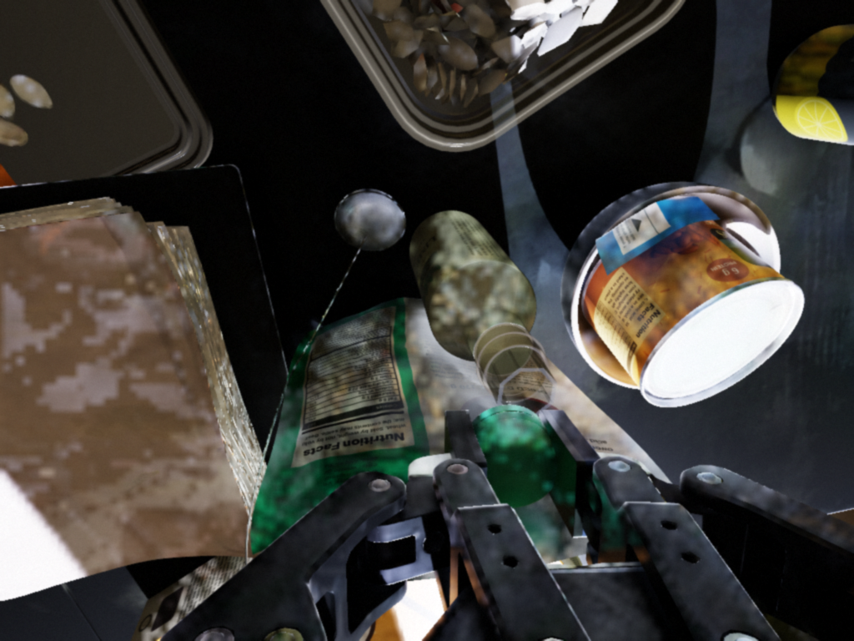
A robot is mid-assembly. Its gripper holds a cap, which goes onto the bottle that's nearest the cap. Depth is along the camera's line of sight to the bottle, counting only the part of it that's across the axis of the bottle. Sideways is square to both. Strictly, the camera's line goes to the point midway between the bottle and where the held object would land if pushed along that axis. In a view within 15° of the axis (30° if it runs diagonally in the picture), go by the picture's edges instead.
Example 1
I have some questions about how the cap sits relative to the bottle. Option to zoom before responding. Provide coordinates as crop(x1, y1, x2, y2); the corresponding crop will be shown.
crop(420, 310, 610, 500)
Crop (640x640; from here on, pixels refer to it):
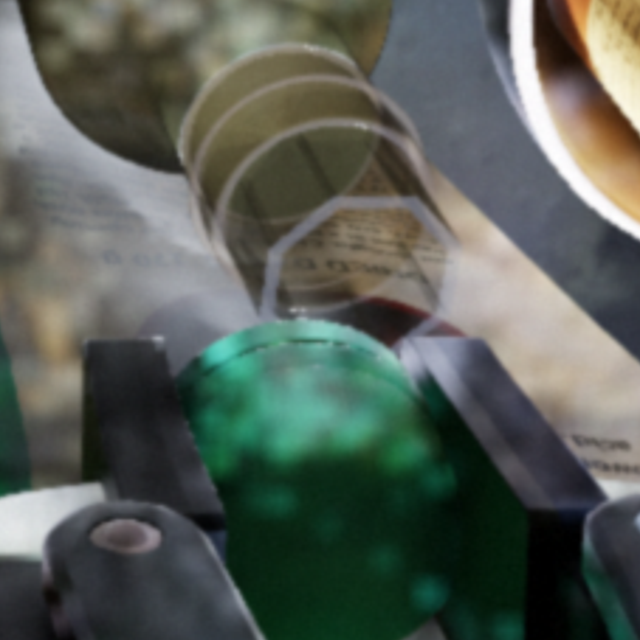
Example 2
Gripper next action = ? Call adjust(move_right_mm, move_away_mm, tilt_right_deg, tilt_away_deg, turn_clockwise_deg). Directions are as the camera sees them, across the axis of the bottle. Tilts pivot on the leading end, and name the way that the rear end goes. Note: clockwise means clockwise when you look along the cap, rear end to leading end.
adjust(12.3, -3.1, 4, 2, 0)
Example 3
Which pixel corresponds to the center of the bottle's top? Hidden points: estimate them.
[360, 282]
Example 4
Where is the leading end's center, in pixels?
[287, 430]
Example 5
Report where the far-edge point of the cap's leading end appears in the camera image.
[334, 525]
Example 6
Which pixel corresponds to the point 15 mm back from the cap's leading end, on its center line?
[318, 540]
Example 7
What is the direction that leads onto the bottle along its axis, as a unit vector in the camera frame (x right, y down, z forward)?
[-0.12, -0.42, 0.90]
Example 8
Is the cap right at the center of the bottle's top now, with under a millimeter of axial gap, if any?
No
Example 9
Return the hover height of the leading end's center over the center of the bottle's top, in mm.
11.6 mm
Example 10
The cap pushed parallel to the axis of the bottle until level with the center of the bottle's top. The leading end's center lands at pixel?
[256, 358]
